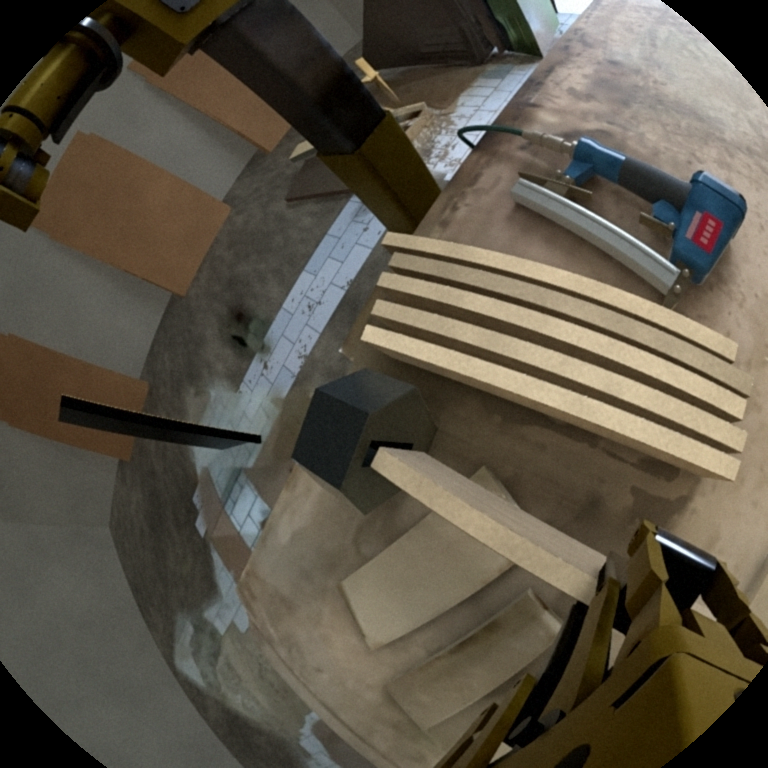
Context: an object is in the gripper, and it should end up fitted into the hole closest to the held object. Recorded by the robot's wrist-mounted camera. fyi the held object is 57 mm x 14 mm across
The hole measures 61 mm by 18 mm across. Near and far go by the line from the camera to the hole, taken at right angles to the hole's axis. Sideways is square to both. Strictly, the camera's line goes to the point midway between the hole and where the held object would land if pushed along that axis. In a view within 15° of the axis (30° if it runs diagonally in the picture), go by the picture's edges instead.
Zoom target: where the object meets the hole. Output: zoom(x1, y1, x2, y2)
zoom(230, 320, 630, 720)
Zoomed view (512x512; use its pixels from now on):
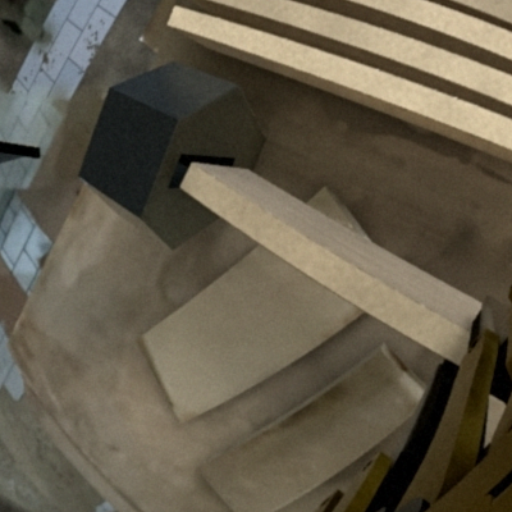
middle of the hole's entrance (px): (205, 171)
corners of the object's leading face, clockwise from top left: (191, 161), (247, 168), (236, 189), (178, 187)
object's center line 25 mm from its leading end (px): (253, 201)
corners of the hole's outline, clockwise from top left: (181, 153), (235, 158), (224, 185), (167, 188)
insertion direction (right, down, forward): [-0.79, -0.30, 0.53]
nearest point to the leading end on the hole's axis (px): (216, 177)
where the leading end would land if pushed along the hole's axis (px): (205, 171)
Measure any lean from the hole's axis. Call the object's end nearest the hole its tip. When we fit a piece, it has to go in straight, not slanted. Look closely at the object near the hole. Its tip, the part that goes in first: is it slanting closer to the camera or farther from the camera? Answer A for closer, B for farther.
B
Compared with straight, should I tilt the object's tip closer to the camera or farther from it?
Closer to the camera.
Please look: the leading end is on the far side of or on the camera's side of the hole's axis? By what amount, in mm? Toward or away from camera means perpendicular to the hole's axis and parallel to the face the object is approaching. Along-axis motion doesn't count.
0.2 mm to the camera's side
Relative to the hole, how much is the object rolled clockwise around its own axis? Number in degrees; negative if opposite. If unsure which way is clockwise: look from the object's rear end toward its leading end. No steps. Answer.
1
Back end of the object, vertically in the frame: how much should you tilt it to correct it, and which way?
6°, up
